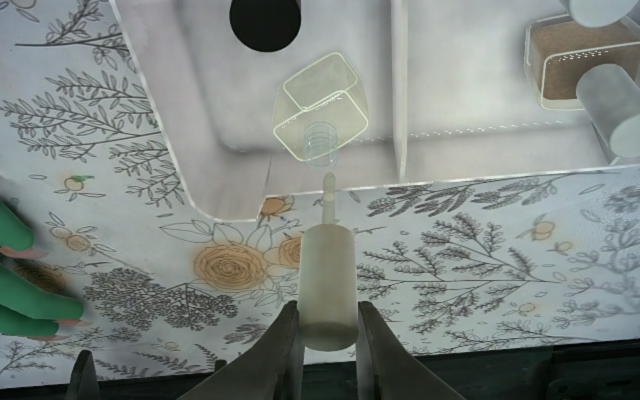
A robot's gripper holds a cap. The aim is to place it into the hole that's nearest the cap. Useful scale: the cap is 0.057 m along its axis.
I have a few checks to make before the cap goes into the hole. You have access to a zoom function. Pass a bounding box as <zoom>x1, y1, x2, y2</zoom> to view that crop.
<zoom>260, 140, 390, 270</zoom>
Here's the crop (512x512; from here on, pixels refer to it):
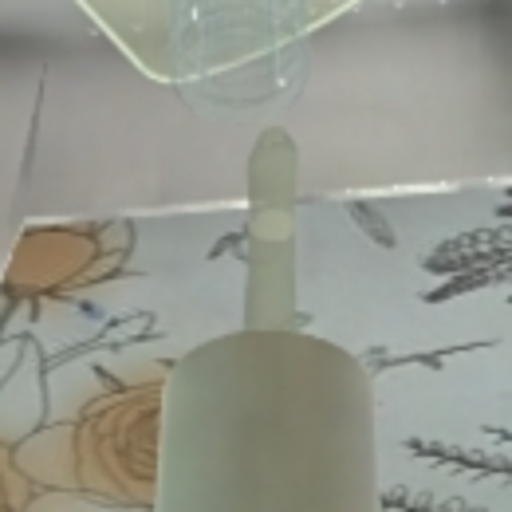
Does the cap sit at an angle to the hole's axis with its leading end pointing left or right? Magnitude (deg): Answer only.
Right, 1°
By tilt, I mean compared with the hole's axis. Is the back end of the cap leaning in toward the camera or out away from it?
away
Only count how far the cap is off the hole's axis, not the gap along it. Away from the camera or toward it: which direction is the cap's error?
Away from the camera.
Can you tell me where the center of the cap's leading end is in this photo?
(272, 135)
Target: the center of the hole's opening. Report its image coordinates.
(239, 77)
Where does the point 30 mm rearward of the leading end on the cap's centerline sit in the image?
(268, 430)
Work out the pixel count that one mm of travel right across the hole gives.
12.3
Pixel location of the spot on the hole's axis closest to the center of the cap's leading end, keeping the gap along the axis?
(239, 109)
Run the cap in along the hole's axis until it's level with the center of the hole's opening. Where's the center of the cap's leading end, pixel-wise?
(272, 103)
